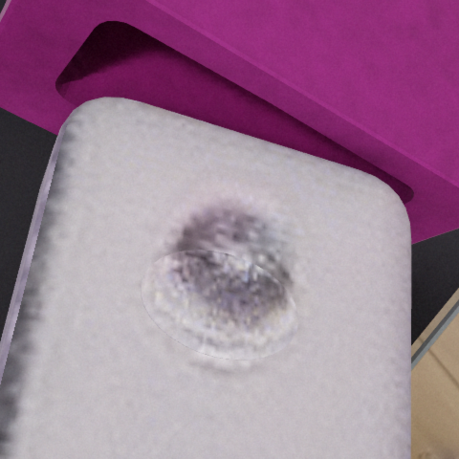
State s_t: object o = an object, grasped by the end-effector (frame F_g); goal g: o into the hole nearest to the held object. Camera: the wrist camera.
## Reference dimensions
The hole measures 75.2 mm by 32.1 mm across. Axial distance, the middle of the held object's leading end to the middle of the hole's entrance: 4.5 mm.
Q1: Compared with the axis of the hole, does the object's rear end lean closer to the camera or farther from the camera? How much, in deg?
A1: 0°

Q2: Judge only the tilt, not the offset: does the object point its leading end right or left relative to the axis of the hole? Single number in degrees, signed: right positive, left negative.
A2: -6

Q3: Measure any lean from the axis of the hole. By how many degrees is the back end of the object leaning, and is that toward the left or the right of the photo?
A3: 6°, toward the right.

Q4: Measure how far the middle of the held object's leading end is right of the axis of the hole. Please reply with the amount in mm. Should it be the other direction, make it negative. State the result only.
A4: -0.4

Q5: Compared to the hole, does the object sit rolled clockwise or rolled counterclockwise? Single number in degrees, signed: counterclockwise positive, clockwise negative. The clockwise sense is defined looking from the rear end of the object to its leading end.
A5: 11

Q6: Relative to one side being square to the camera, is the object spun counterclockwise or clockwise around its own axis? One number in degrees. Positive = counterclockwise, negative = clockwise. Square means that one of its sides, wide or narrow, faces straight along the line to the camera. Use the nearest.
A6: -18
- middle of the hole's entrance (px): (237, 142)
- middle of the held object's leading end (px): (231, 159)
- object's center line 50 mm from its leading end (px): (200, 403)
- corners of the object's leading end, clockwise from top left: (107, 84), (389, 173), (330, 218), (81, 146)
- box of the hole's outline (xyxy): [47, 9, 427, 235]
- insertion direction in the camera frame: [0.24, -0.87, 0.42]
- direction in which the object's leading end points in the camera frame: [0.14, -0.89, 0.42]
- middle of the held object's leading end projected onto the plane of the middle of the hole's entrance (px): (236, 141)
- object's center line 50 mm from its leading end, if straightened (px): (172, 398)
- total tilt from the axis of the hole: 6°
